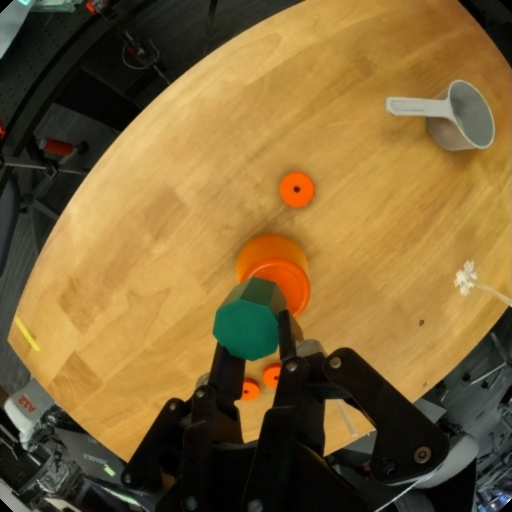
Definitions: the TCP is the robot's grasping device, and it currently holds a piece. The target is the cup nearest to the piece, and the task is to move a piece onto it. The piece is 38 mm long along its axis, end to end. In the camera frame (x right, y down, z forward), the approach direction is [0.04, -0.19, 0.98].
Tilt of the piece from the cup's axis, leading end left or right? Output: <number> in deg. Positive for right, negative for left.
8
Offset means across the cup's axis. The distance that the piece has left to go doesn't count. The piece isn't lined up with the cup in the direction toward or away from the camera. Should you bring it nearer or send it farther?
Farther
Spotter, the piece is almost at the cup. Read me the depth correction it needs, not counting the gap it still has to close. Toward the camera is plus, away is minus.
-2.4 mm
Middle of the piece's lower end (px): (258, 303)
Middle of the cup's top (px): (275, 295)
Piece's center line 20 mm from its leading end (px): (252, 317)
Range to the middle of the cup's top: 18.9 cm
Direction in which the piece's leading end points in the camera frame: [0.17, -0.23, 0.96]
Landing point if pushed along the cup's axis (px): (259, 292)
